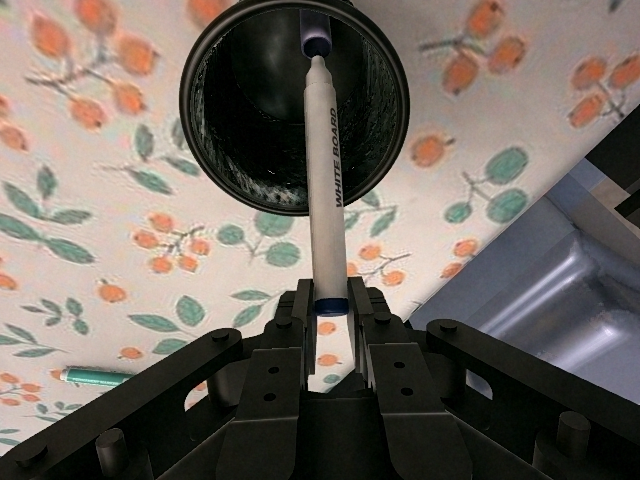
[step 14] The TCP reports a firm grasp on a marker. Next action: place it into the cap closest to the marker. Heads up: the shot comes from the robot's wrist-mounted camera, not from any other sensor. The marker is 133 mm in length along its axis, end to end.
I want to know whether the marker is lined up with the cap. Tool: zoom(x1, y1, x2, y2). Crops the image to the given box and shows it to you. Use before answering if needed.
zoom(270, 10, 370, 110)
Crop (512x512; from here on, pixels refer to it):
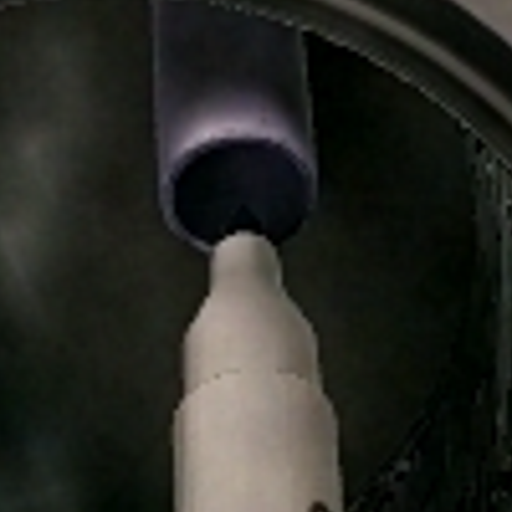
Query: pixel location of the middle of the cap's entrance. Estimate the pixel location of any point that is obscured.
[239, 197]
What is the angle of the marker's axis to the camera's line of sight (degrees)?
44
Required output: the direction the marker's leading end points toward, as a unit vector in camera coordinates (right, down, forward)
[-0.05, -0.95, 0.32]
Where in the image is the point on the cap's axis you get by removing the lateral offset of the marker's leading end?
[241, 225]
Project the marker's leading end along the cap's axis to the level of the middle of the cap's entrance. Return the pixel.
[239, 182]
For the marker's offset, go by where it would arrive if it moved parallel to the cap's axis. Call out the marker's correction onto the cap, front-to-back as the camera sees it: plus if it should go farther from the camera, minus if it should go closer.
+1.8 mm
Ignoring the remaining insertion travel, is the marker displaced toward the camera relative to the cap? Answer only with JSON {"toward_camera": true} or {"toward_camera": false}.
{"toward_camera": true}
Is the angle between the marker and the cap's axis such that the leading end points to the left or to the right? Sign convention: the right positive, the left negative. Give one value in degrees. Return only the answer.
1
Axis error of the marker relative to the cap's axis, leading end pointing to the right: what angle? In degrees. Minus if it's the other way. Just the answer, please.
1
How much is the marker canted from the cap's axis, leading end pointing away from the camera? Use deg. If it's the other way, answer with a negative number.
1
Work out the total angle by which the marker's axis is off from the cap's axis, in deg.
2
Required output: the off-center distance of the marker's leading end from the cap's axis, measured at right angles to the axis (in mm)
1.8
